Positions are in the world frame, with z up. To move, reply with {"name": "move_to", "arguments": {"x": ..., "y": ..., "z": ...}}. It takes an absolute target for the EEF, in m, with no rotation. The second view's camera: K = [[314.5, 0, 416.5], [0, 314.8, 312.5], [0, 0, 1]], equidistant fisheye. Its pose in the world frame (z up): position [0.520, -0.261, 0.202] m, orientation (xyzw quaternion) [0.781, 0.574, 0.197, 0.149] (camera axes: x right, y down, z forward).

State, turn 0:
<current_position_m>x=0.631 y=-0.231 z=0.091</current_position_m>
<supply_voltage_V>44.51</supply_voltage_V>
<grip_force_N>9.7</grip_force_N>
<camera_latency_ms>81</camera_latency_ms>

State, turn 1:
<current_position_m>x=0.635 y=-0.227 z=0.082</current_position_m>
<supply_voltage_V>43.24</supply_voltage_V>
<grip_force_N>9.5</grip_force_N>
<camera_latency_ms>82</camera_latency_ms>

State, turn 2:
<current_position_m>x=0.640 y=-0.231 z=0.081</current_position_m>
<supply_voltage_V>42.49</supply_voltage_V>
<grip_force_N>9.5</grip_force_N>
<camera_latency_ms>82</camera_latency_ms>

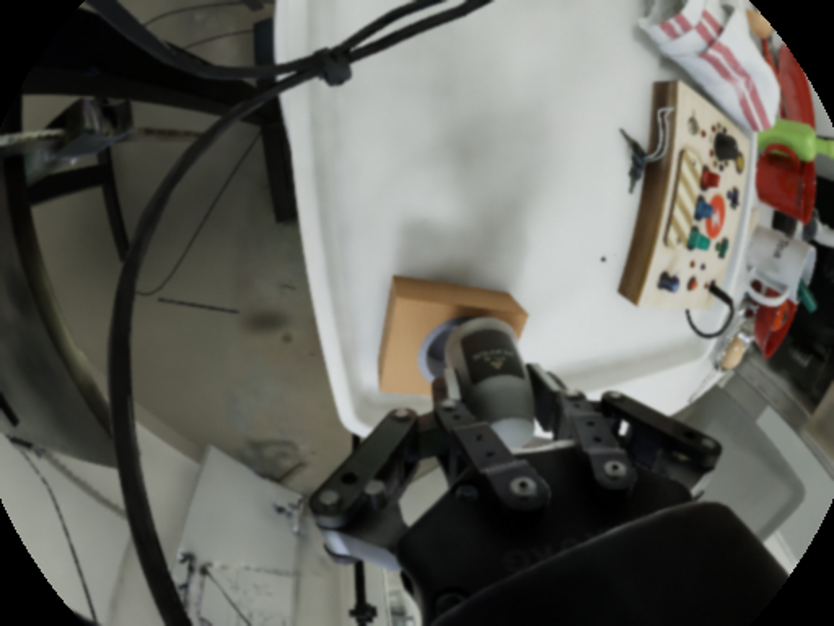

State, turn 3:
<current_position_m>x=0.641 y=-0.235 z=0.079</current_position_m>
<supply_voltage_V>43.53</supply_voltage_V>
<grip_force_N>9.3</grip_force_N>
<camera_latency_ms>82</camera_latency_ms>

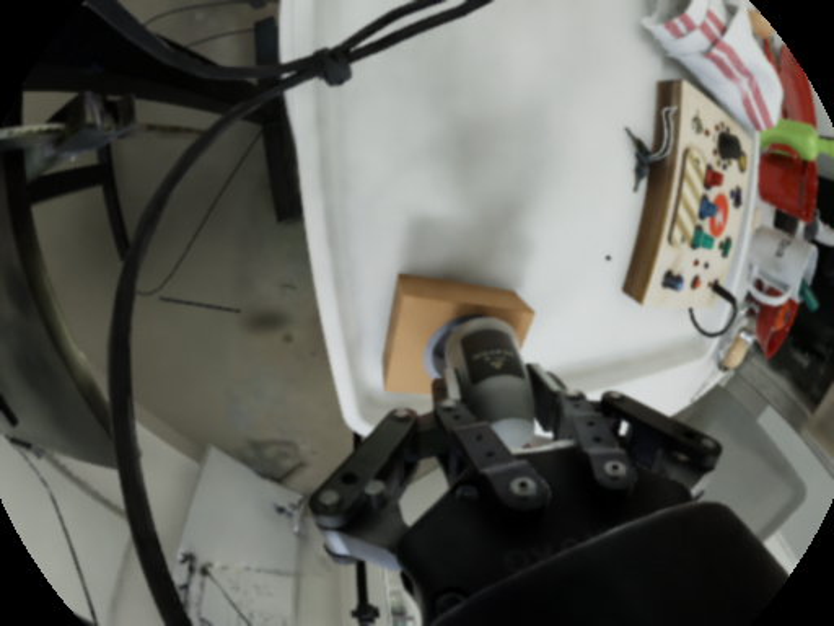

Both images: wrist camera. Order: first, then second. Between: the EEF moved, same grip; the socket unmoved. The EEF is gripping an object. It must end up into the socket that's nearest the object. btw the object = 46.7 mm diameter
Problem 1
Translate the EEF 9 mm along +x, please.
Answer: {"name": "move_to", "arguments": {"x": 0.650, "y": -0.235, "z": 0.079}}
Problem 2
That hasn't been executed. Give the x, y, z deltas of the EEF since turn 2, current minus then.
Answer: x=0.001 y=-0.004 z=-0.002
